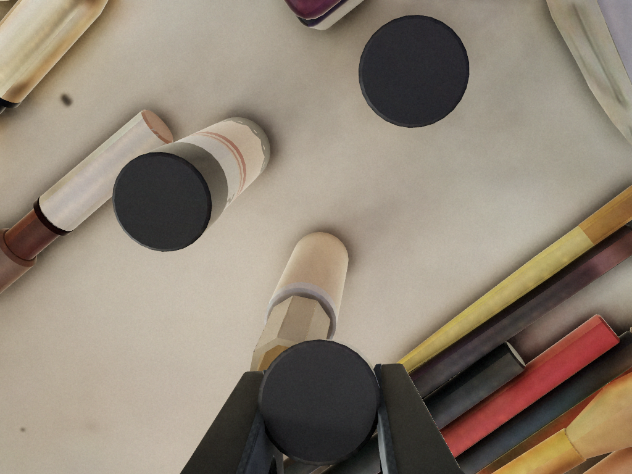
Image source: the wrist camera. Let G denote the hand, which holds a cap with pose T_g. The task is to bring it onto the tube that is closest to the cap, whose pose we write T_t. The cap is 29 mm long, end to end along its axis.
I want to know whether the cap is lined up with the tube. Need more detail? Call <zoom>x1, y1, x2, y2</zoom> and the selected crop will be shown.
<zoom>180, 194, 460, 474</zoom>
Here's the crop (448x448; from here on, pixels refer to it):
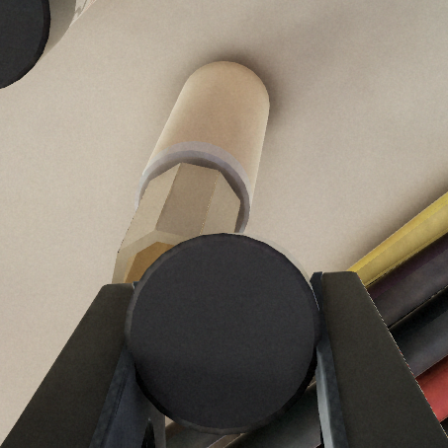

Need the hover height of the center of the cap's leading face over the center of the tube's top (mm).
4.8

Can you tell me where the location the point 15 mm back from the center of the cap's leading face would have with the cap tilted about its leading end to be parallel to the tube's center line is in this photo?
[227, 377]

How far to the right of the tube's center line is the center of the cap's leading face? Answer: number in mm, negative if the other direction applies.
9.3

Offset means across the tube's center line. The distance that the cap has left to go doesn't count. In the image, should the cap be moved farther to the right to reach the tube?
No

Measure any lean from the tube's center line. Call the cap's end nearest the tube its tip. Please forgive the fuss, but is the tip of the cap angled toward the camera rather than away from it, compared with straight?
No

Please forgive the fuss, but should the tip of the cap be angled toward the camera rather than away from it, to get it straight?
Yes

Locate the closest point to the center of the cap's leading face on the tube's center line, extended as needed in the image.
[160, 301]

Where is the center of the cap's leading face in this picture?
[238, 312]

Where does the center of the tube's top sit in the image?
[166, 284]

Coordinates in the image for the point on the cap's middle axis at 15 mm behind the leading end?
[231, 322]

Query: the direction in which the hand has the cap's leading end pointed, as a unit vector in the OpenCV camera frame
[0.07, 0.14, 0.99]

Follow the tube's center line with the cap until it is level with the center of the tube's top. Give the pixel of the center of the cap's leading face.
[241, 294]
